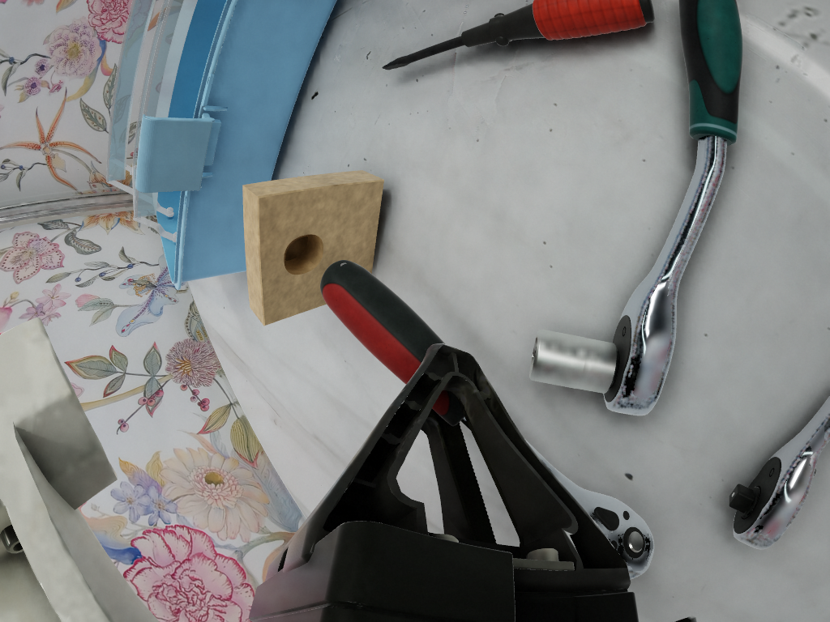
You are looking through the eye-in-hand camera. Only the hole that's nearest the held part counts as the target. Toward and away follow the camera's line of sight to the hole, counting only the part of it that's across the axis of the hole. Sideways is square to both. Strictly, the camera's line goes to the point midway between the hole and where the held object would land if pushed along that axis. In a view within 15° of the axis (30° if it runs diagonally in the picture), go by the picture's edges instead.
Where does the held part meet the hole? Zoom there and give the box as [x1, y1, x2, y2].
[190, 170, 460, 440]
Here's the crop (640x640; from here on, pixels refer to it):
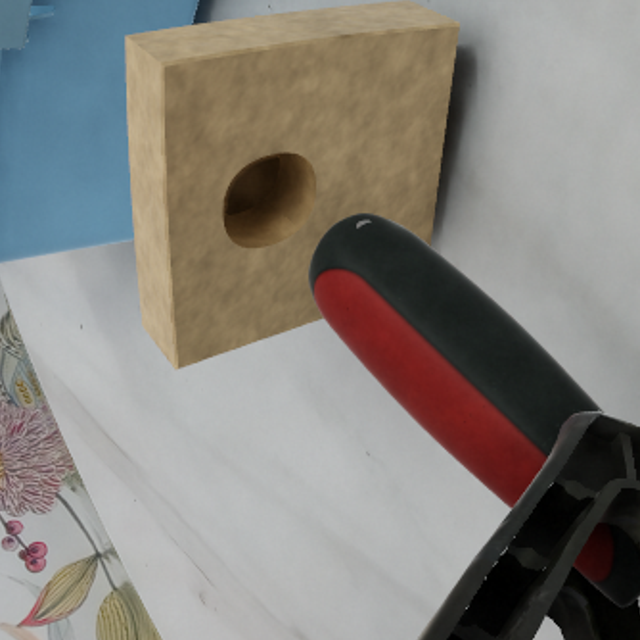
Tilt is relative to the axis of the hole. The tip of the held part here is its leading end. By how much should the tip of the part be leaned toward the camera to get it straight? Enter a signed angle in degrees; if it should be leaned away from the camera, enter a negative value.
-16°
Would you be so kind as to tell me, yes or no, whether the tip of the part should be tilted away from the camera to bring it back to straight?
Yes
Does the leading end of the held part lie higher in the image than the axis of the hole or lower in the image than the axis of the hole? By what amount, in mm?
2 mm higher
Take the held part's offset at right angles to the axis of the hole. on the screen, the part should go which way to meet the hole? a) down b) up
a
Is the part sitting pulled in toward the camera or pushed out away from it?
Pulled in toward the camera, 13 mm.
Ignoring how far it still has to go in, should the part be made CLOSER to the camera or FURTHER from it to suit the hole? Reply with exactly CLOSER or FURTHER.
FURTHER
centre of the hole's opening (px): (270,201)
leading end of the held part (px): (334,241)
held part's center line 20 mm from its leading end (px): (419,328)
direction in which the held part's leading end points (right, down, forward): [-0.69, -0.66, 0.29]
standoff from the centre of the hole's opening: 34 mm
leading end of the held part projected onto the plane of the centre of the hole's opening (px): (235,158)
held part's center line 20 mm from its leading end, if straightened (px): (412,305)
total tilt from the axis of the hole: 17°
